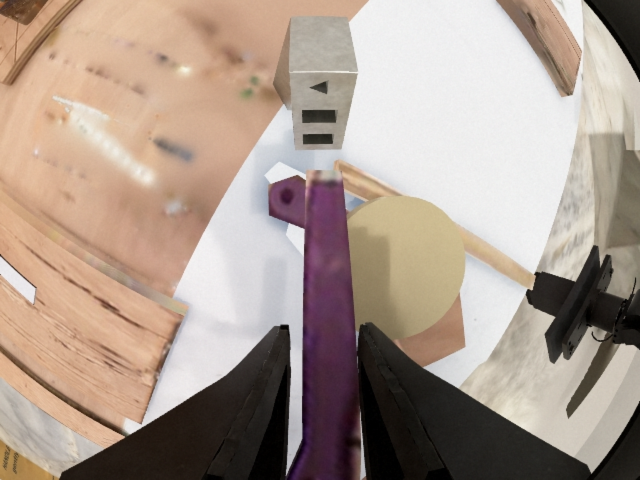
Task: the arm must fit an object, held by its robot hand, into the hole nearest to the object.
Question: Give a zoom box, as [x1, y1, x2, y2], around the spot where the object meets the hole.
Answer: [180, 60, 470, 350]
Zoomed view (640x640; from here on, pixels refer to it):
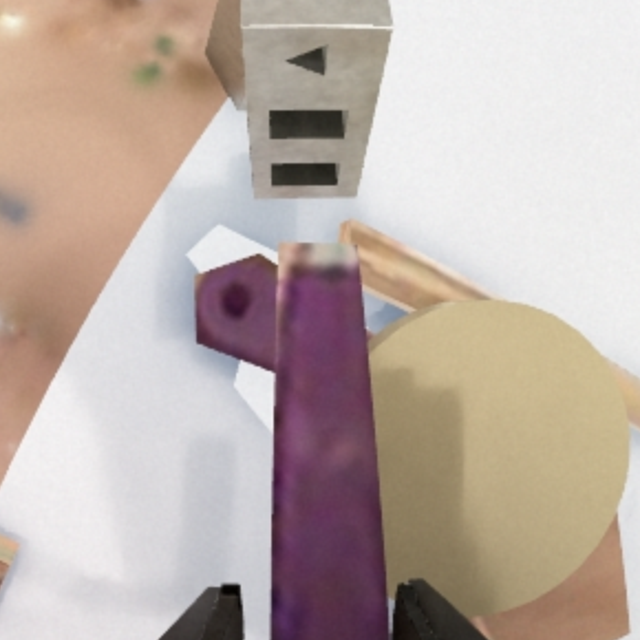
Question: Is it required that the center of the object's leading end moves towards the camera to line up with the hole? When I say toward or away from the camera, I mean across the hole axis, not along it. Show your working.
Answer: Leading end at (317, 253), hole at (308, 124)
Gap along the axis ≈ 30.9 mm
Pushed straight in, it lands at (310, 118)
Its miss has a component of 6.1 px towards the camera
Scale that way ≈ 2.89 px/mm
Offset = 6.1 / 2.89 = 2.1 mm
=> No
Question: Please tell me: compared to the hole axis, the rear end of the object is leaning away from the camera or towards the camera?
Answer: Towards
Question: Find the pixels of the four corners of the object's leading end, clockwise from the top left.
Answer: (278, 242), (357, 240), (354, 263), (281, 265)
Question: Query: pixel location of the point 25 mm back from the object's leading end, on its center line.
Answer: (322, 385)
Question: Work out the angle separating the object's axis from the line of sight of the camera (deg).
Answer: 61
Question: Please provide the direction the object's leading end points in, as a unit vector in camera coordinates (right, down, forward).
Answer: [-0.02, -0.96, 0.26]
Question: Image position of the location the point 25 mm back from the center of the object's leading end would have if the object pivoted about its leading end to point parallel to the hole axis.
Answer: (324, 387)
